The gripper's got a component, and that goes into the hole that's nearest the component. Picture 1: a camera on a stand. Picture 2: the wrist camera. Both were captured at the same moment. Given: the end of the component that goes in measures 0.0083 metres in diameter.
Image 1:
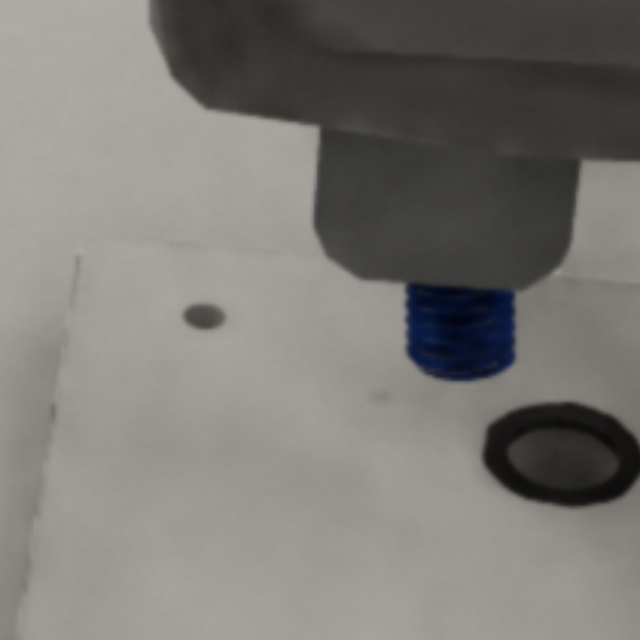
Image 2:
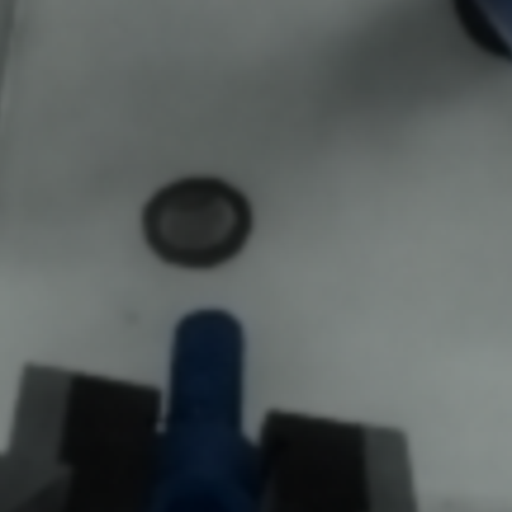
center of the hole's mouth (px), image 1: [563, 454]
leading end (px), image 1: [461, 356]
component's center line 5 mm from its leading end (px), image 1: [459, 297]
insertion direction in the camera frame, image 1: [-0.11, 0.79, 0.61]
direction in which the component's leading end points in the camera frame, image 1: [0.01, 0.87, 0.50]
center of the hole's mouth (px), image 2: [197, 223]
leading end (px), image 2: [209, 336]
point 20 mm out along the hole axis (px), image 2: [219, 321]
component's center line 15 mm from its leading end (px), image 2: [204, 427]
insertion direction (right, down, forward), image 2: [-0.10, -0.62, 0.78]
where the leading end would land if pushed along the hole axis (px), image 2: [199, 287]
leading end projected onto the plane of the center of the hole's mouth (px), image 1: [448, 460]
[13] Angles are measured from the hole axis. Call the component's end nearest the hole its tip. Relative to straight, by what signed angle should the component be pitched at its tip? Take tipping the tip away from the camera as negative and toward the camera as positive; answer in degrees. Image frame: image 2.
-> -4°
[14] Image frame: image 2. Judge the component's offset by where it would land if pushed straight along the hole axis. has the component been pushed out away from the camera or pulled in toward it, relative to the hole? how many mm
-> pushed out away from the camera, 9 mm
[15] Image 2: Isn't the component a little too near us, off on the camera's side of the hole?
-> No
